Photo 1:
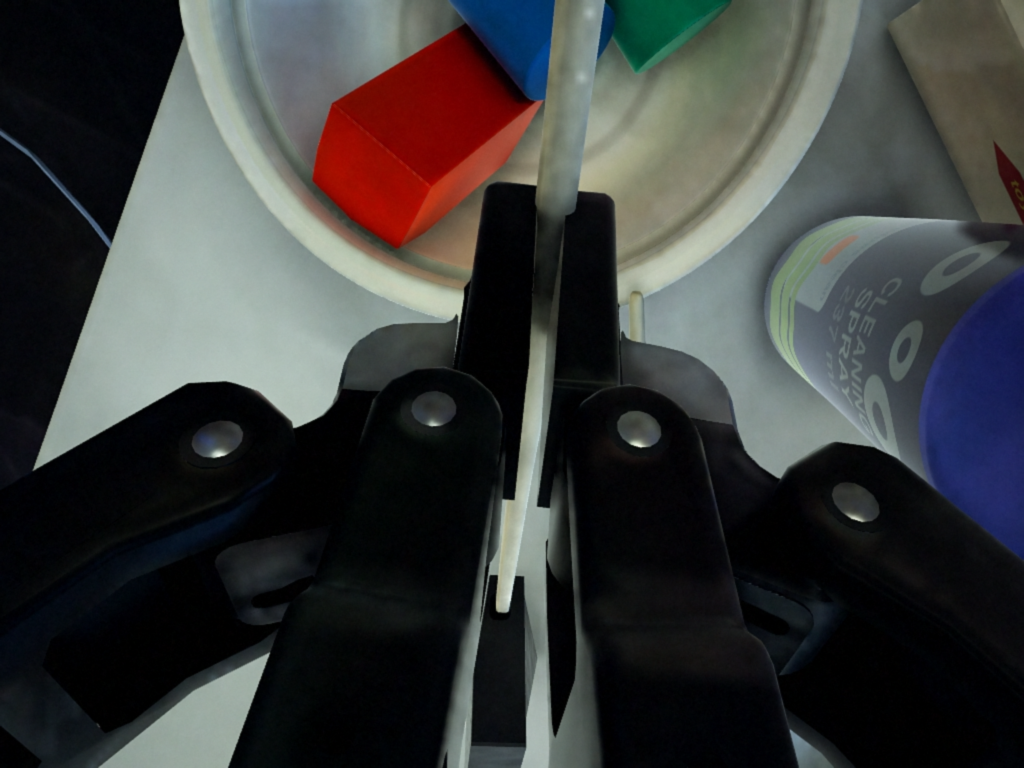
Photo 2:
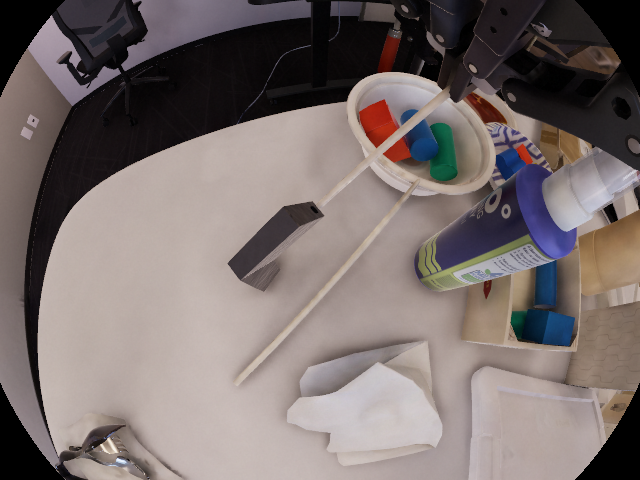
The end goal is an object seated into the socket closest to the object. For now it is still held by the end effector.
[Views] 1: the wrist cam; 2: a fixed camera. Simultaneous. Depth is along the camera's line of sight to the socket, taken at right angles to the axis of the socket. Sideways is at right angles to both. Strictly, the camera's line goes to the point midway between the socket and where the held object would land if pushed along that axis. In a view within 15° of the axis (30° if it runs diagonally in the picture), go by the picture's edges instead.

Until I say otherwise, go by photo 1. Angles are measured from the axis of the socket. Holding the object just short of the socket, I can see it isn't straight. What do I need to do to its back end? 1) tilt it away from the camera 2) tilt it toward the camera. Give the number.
1

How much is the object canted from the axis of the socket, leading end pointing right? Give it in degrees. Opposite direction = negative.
1

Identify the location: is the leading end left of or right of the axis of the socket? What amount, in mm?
0 mm
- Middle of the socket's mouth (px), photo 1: [500, 606]
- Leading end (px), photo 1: [502, 602]
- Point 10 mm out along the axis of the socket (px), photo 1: [503, 587]
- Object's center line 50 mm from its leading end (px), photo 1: [515, 497]
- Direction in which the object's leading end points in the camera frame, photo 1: [-0.06, 0.63, 0.78]
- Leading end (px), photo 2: [318, 206]
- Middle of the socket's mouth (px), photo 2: [314, 209]
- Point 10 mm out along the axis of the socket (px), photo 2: [326, 198]
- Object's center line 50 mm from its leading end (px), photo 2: [382, 147]
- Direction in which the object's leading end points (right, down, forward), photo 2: [-0.69, 0.59, 0.42]
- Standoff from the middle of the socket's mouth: 3 mm
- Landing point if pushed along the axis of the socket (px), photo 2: [314, 210]
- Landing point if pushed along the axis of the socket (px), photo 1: [501, 608]

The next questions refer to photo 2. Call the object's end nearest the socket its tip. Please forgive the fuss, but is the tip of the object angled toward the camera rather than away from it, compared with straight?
No

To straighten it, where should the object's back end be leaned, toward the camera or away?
It should be leaned away from the camera.
